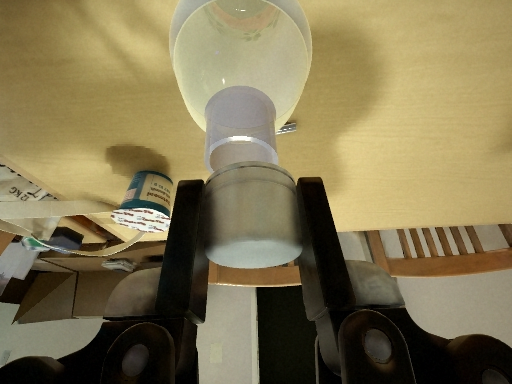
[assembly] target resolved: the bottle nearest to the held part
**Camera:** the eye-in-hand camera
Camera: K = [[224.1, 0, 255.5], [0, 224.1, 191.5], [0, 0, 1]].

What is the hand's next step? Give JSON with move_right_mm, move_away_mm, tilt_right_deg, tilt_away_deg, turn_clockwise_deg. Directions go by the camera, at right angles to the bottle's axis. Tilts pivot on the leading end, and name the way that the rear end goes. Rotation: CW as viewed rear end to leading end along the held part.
{"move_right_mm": -2.7, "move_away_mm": -7.2, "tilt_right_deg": -1, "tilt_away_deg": 0, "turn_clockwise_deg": 0}
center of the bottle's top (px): [241, 163]
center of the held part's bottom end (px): [250, 188]
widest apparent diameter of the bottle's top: 75 px
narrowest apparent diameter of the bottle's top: 48 px
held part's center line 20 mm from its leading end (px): [251, 244]
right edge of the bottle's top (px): [279, 163]
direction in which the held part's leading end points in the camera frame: [-0.04, -0.84, 0.53]
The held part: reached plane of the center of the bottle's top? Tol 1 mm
no
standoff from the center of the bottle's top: 5.4 mm
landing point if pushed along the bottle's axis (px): [249, 176]
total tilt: 1 degree
